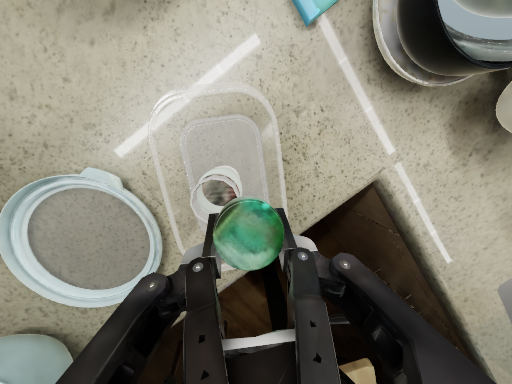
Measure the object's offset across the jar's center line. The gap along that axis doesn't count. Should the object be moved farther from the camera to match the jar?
No
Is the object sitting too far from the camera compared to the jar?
Yes
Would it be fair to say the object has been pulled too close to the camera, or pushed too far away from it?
pushed
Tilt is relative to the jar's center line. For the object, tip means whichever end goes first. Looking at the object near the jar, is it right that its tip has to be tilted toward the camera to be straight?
Yes
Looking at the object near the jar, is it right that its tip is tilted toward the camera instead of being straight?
No
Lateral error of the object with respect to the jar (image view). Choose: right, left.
Right
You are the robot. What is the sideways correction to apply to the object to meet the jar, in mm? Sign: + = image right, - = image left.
-25.4 mm
